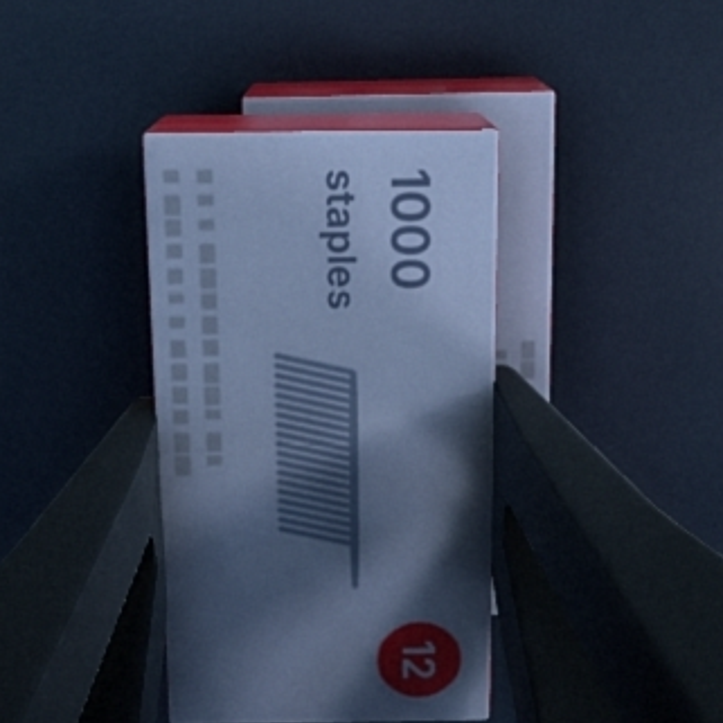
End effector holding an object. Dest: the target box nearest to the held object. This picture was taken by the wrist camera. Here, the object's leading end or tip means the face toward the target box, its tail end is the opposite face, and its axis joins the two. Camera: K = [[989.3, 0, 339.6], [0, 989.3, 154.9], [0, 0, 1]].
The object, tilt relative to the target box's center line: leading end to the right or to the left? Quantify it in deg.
1° left
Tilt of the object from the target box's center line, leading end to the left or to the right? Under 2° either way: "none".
none
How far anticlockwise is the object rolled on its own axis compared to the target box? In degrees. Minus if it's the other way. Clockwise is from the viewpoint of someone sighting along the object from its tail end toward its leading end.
-1
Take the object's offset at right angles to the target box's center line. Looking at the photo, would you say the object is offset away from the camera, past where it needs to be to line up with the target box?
Yes
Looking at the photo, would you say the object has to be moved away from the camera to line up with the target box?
No
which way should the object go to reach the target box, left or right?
right
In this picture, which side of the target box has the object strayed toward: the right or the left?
It has strayed toward the left.
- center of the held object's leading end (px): [326, 394]
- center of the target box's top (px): [401, 370]
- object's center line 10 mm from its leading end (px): [325, 431]
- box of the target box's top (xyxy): [237, 86, 559, 623]
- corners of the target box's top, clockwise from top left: [237, 93], [559, 86], [549, 619], [260, 623]
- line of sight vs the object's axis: 23°
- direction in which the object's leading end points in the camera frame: [-0.01, -0.17, 0.99]
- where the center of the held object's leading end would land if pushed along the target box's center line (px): [326, 385]
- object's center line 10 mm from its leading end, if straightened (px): [323, 433]
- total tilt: 2°
